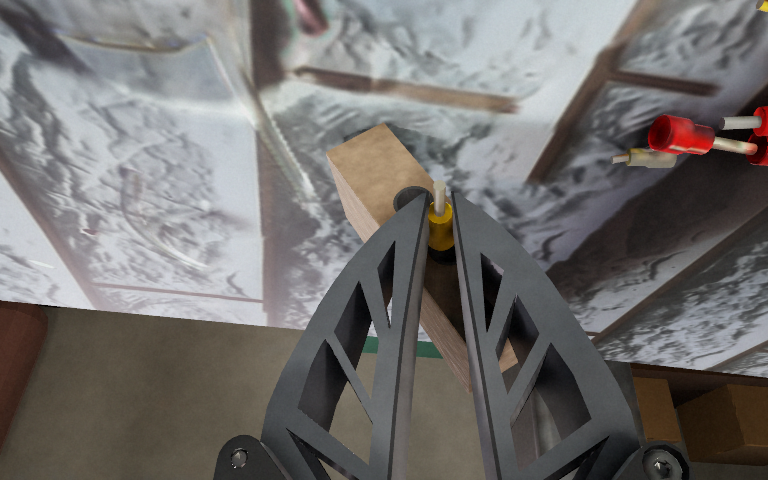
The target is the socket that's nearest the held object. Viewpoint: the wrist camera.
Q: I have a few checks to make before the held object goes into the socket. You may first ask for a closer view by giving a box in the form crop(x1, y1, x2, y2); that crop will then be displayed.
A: crop(360, 120, 520, 280)
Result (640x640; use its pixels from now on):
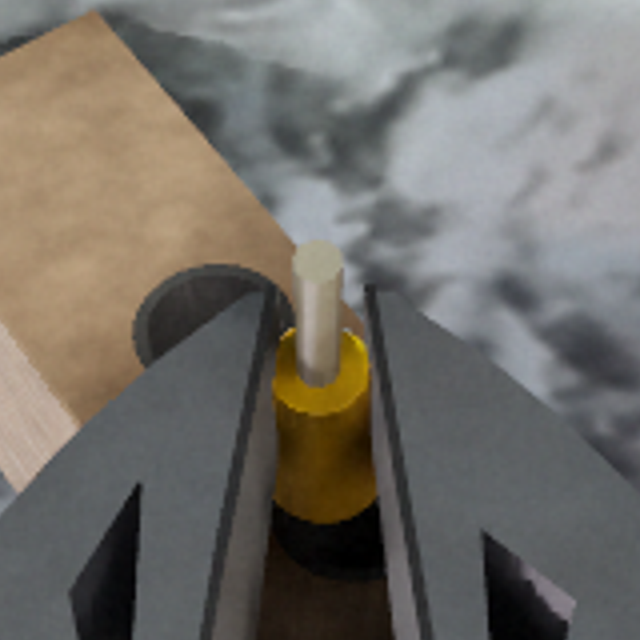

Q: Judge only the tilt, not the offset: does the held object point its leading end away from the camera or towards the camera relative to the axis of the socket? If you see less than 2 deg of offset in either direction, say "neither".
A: away

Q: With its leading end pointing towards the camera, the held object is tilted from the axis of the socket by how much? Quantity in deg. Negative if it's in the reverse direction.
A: -9

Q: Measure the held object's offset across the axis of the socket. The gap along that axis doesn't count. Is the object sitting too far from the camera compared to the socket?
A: Yes

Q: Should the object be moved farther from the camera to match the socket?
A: No

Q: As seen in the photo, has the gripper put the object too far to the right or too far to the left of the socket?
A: It has put it too far to the left.

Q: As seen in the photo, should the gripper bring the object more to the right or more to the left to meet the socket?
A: It should bring it more to the right.
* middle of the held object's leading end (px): [324, 467]
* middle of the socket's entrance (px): [356, 506]
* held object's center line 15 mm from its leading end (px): [318, 364]
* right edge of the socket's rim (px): [430, 502]
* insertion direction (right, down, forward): [0.12, 0.53, 0.84]
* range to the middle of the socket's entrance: 13.9 cm
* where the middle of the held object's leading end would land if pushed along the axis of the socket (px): [325, 486]
